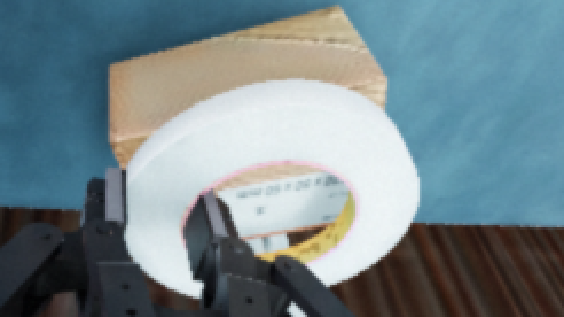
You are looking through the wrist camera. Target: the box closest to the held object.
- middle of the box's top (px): (255, 184)
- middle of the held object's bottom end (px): (263, 204)
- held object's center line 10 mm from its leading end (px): (266, 222)
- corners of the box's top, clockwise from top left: (105, 140), (390, 78), (376, 219), (161, 258)
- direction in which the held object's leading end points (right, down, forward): [-0.04, -0.79, 0.61]
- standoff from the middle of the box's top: 17.8 mm
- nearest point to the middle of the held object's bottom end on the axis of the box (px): (261, 213)
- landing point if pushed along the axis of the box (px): (257, 174)
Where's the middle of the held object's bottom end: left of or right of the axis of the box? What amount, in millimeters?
right, 1.5 mm
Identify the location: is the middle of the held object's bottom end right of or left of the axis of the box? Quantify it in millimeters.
right, 1.5 mm
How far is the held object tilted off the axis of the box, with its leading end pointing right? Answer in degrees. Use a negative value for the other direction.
2
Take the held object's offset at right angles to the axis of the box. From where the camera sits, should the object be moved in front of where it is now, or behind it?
behind
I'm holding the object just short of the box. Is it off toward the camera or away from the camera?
It's off toward the camera.
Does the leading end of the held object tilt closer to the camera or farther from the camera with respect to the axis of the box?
closer
